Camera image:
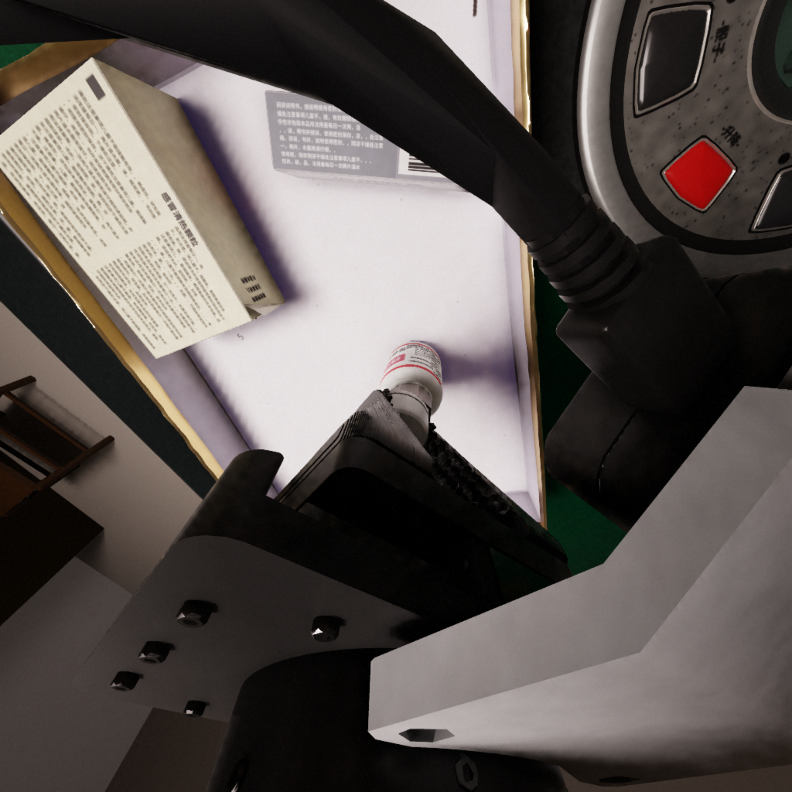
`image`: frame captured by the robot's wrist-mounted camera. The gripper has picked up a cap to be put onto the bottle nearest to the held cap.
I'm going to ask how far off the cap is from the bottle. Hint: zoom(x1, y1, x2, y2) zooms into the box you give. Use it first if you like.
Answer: zoom(340, 340, 470, 470)
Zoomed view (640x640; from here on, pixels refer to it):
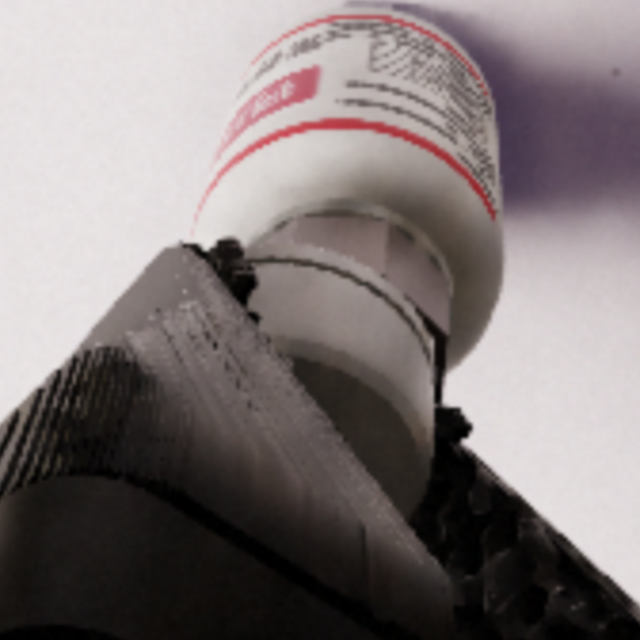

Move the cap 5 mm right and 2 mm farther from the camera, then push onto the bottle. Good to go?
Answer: Not yet. Swing the cap's tail end 5 degrees closer to the camera, pivoting on its leading end. Then make that move, and slide it straight on.

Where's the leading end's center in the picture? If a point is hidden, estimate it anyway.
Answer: (283, 363)

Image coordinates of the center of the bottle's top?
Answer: (332, 367)

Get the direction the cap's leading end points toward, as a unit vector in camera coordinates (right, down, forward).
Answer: [0.08, -0.58, 0.81]

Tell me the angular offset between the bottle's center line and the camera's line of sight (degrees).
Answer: 35

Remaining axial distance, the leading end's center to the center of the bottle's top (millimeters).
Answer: 3 mm

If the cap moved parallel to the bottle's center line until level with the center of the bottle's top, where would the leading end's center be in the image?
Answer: (286, 345)

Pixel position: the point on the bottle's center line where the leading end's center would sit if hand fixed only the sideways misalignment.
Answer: (330, 386)
